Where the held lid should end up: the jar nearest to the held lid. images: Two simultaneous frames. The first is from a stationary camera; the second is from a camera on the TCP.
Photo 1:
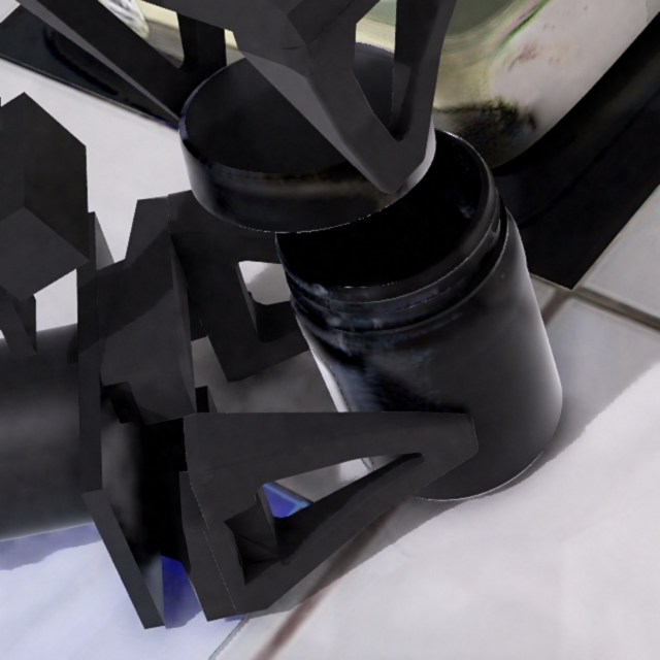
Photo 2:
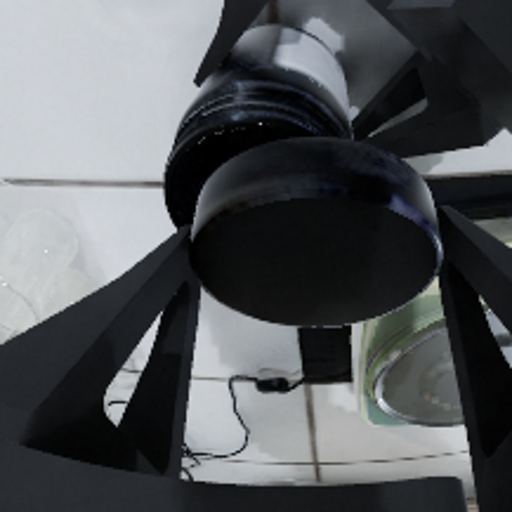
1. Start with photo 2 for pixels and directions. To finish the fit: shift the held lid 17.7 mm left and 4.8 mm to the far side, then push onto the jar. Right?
Not yet. Tilt the held lid's tail end 2.7 degrees left and 11.6 degrees to the near side, pivoting on its leading end. Then make that move, and push it straight on.
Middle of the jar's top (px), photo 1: [380, 202]
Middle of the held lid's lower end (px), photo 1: [311, 157]
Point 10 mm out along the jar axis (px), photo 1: [370, 175]
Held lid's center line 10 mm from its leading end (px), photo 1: [305, 125]
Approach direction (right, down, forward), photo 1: [0.27, 0.63, 0.73]
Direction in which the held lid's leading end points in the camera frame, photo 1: [0.15, 0.76, 0.63]
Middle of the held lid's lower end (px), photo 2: [315, 224]
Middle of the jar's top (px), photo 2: [255, 207]
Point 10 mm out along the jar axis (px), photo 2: [251, 229]
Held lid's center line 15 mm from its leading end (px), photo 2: [316, 270]
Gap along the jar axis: 10.8 mm
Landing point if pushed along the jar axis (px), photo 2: [315, 201]
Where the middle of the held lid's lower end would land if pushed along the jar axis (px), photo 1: [323, 186]
